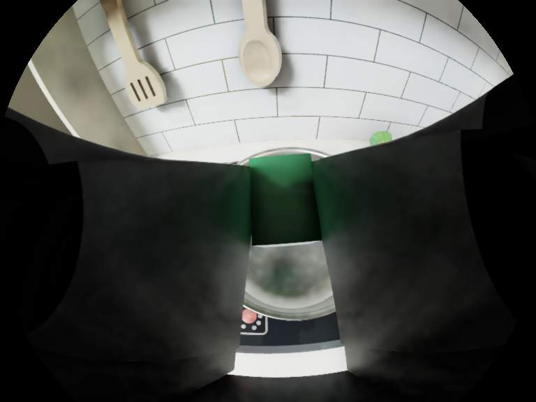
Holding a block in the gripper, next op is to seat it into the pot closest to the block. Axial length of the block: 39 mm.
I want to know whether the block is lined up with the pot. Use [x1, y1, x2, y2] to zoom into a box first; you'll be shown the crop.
[100, 82, 420, 402]
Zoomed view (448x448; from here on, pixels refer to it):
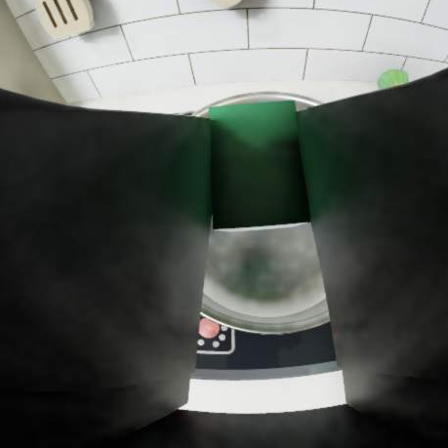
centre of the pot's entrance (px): (273, 188)
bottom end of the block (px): (257, 186)
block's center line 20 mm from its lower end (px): (257, 175)
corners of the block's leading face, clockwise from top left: (223, 148), (283, 143), (292, 226), (228, 231)
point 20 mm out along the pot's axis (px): (276, 165)
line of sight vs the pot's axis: 26°
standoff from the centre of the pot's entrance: 5.3 mm
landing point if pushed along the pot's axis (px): (257, 191)

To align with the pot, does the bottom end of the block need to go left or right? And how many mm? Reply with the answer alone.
right, 7.0 mm

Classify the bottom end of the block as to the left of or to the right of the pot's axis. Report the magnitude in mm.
left, 7.0 mm

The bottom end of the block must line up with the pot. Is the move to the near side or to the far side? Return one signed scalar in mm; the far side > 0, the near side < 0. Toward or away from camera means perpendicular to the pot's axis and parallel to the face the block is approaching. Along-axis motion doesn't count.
2.0

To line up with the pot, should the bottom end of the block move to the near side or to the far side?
far side

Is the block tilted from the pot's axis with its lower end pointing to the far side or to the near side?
far side

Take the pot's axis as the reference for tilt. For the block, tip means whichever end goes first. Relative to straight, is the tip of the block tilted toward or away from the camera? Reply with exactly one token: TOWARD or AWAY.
AWAY
